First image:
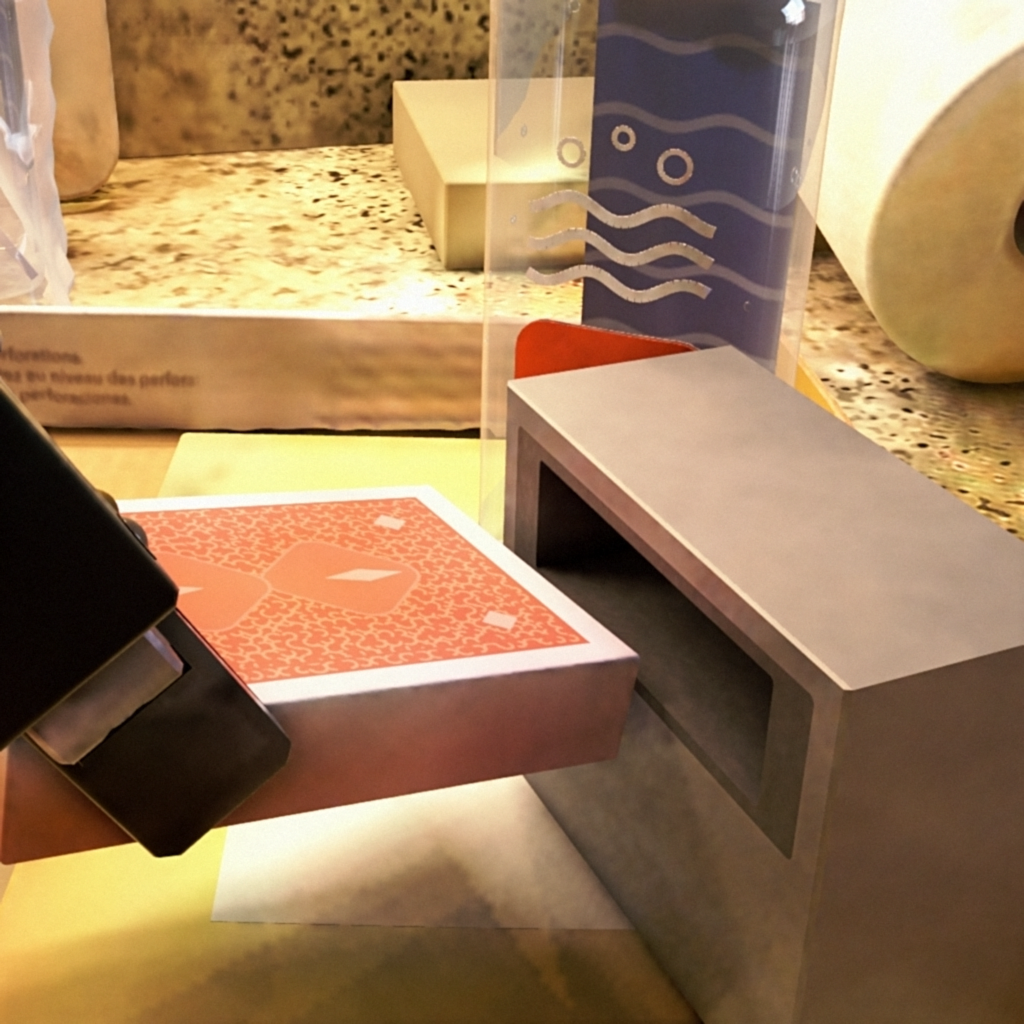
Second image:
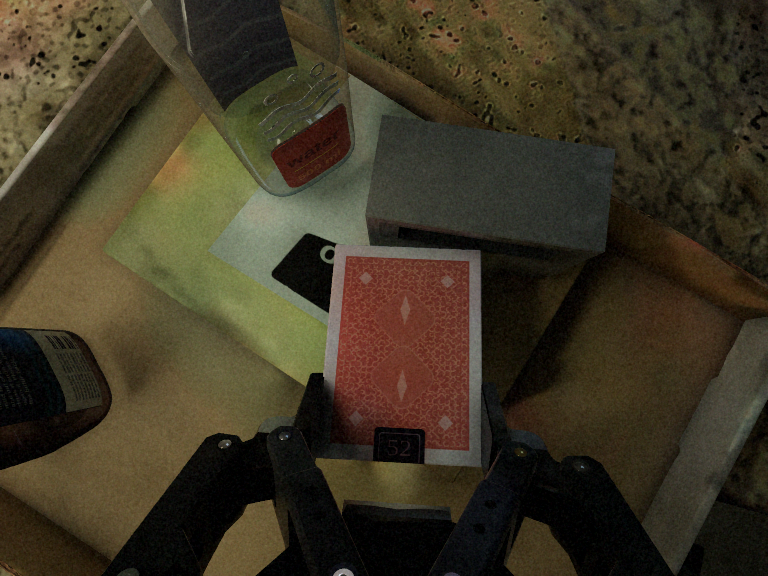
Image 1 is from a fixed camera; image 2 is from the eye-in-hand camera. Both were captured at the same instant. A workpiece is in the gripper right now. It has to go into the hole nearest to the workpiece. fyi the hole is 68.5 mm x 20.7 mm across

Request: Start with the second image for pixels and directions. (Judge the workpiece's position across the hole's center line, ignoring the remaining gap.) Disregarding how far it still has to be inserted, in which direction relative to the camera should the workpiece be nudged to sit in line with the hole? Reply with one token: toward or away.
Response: toward

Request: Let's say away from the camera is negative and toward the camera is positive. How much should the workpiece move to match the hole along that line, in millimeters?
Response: +12 mm

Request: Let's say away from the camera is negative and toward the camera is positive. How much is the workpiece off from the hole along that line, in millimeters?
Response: -12 mm

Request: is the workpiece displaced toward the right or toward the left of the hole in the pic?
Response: toward the left

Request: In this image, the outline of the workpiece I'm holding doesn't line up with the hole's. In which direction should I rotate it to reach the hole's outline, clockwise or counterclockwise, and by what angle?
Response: Clockwise, 2°.

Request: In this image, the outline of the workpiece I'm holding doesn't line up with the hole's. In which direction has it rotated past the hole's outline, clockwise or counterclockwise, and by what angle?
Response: Counterclockwise, 2°.

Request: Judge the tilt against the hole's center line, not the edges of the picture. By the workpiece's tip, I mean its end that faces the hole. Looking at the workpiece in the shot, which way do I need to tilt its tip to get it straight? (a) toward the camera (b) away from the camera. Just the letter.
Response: a

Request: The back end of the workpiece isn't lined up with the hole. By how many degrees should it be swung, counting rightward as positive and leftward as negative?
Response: -7°
